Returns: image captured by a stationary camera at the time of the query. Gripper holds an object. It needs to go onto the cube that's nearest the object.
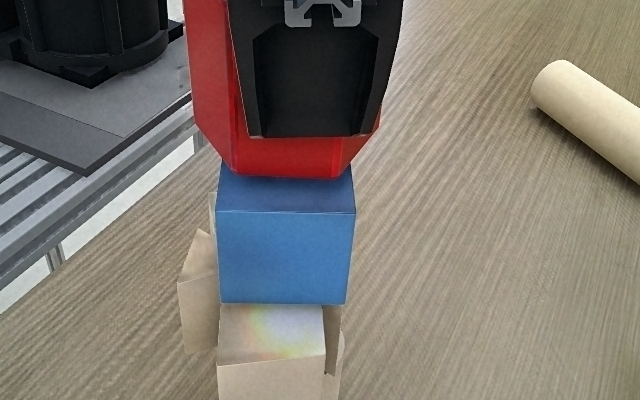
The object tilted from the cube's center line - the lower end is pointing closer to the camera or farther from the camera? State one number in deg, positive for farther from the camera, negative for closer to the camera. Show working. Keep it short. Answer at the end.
If it were straight, the object would be seen about 57° from end-on
It's seen about 54° from end-on
Its rear end leans 57 - 54 = 3° closer to the camera, so its lower end points farther from the camera
Answer: 3

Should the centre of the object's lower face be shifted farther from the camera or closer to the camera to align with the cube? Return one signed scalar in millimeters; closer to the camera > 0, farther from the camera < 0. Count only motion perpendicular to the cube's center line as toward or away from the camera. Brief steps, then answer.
Lower end at [287, 125], cube at [286, 170]
Gap along the axis ≈ 3.9 mm
Pushed straight on, it lands at [286, 138]
Its miss has a component of 31.4 px farther from the camera
Scale that way ≈ 2.45 px/mm
Offset = 31.4 / 2.45 = 12.8 mm
Answer: 12.8

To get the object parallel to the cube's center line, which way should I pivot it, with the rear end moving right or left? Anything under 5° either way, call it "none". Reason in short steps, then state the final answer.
Lower end at [287, 125]
10 mm back along its center line: [288, 90]
If it were straight, that would be at [288, 89]
The difference has a component of 0.2 px left
At about 4.31 px/mm, that's 0.2 / 4.31 = 0.0 mm
Its rear end leans asin(0.0 / 10) = 0° that way
Answer: none

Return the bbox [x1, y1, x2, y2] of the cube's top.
[213, 131, 358, 214]

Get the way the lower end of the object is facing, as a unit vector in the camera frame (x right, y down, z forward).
[-0.06, 0.73, 0.68]

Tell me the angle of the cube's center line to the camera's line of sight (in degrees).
53

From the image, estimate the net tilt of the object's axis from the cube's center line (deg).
3
